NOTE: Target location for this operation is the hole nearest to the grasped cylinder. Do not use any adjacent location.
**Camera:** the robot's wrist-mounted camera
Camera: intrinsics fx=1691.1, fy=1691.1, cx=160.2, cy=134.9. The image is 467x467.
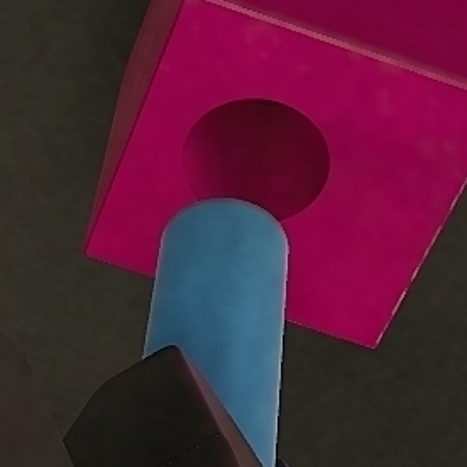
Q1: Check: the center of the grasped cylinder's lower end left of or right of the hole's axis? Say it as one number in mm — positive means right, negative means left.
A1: -2.7
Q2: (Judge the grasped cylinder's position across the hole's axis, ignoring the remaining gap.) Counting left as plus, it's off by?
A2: 2.7 mm
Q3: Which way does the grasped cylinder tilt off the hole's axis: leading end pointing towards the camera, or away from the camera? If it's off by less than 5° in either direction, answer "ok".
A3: ok
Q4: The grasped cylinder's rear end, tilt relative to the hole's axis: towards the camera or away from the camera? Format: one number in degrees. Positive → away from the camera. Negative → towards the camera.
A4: 1.2
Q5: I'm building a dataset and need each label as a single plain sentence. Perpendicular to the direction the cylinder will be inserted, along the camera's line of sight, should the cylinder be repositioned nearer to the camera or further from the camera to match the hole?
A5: It should be repositioned further from the camera.
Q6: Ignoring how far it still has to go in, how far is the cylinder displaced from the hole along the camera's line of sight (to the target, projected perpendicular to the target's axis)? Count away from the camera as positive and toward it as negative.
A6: -2.6 mm
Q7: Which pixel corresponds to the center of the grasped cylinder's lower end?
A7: [225, 245]
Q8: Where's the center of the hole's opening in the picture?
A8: [255, 162]
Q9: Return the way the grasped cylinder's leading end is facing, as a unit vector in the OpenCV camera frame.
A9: [0.10, -0.58, 0.81]
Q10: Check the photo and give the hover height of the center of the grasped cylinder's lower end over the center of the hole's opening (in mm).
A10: 22.5 mm
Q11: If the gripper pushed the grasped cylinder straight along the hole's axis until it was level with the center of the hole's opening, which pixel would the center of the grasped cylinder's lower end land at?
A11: [237, 145]
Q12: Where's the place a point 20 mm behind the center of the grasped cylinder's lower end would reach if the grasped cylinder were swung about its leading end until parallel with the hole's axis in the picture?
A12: [212, 351]
